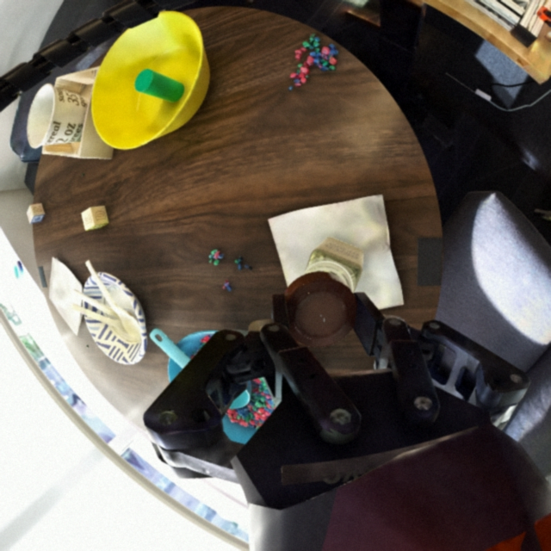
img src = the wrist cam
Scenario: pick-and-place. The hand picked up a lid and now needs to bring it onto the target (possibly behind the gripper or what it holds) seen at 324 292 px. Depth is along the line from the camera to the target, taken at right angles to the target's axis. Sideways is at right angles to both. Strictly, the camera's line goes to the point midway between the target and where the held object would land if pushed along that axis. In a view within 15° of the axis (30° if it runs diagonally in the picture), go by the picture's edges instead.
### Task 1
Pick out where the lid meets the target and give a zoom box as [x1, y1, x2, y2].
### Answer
[250, 230, 380, 360]
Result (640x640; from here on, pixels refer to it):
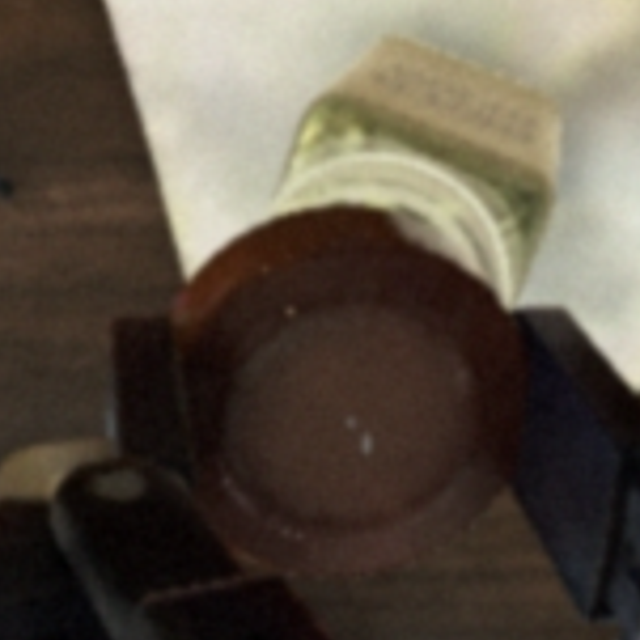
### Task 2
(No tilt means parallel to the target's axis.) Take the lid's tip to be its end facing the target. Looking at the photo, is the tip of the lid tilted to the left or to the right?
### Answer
To the left.
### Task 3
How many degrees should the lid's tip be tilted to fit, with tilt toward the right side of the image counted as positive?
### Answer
19°
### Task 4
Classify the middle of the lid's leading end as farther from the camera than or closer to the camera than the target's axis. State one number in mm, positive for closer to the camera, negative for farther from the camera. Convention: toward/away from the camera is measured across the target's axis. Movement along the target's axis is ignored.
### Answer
-0.1
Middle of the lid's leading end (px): (335, 376)
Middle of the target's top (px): (366, 309)
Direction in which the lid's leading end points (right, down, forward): [-0.02, -0.33, 0.94]
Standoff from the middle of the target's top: 25.9 mm
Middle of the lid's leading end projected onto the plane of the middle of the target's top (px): (367, 310)
